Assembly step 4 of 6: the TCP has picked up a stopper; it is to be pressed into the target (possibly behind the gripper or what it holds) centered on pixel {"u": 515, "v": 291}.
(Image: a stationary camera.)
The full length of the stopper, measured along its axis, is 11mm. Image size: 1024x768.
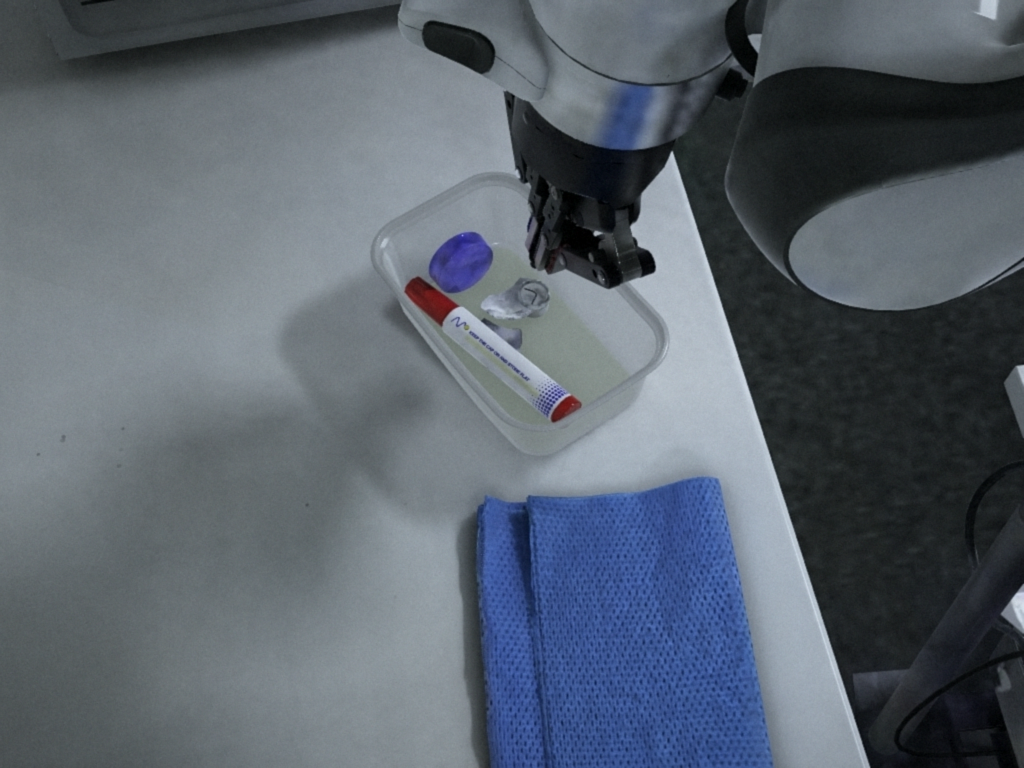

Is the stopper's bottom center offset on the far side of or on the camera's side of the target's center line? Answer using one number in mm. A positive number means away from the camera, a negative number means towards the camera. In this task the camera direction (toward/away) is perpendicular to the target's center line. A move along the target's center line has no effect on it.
0
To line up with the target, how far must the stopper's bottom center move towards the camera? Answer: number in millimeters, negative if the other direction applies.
0
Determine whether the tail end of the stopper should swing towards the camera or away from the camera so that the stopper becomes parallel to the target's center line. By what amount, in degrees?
Hard to tell from this view: probably between 15° towards and 19° away. I'd look again from closer, or from another side.
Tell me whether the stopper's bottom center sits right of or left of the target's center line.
right
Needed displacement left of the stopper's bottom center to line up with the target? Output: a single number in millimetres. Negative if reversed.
12
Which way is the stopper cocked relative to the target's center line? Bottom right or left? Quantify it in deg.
Can't tell exactly from this view: probably between 26° left and 9° right. A closer look or another angle would help.
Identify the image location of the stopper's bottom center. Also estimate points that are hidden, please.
(535, 264)
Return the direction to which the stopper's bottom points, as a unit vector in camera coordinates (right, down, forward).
[-0.18, 0.42, 0.89]
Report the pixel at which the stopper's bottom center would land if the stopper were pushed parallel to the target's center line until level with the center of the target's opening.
(536, 290)
